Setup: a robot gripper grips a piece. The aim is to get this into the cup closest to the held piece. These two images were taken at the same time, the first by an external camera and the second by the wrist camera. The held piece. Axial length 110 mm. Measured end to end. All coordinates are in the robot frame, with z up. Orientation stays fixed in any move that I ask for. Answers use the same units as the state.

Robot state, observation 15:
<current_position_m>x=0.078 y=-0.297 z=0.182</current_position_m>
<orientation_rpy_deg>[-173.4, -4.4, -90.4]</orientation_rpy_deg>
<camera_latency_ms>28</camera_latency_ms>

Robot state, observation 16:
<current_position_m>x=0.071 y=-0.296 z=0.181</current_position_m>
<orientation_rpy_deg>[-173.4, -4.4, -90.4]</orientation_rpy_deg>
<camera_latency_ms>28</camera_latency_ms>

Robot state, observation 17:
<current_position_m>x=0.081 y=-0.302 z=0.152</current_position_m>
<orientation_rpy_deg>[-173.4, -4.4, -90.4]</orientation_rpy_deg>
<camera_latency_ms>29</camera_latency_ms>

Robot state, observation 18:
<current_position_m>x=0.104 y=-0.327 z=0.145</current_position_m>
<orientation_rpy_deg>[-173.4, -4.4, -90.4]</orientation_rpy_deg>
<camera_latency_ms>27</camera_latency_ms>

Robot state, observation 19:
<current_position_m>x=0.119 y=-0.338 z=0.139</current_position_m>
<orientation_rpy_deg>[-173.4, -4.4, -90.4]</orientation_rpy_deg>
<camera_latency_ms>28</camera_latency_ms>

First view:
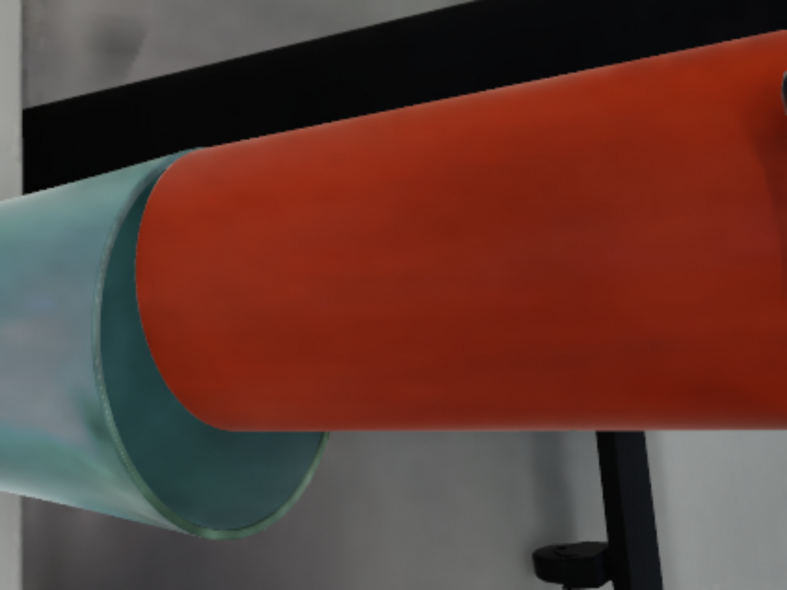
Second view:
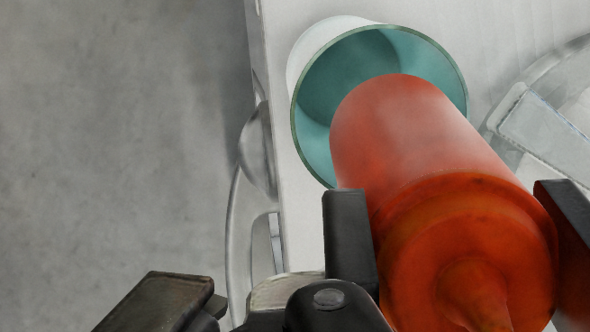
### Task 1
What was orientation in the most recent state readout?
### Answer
[-173.4, -4.4, -90.4]
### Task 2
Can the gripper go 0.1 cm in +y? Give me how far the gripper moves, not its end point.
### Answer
x=0.000 y=0.001 z=0.000
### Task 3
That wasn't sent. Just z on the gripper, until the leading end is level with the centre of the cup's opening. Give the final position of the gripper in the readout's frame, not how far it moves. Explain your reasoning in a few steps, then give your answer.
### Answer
Now at x=0.119 y=-0.338 z=0.139
Move by x=0.000 y=0.000 z=-0.001
x: 0.119 + 0.000 = 0.119
y: -0.338 + 0.000 = -0.338
z: 0.139 - 0.001 = 0.138
Final answer: x=0.119 y=-0.338 z=0.138
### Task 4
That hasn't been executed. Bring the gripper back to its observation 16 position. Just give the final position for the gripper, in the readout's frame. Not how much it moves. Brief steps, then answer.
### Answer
Now at x=0.119 y=-0.338 z=0.139
Move by x=-0.048 y=0.042 z=0.042
x: 0.119 - 0.048 = 0.071
y: -0.338 + 0.042 = -0.296
z: 0.139 + 0.042 = 0.181
Final answer: x=0.071 y=-0.296 z=0.181
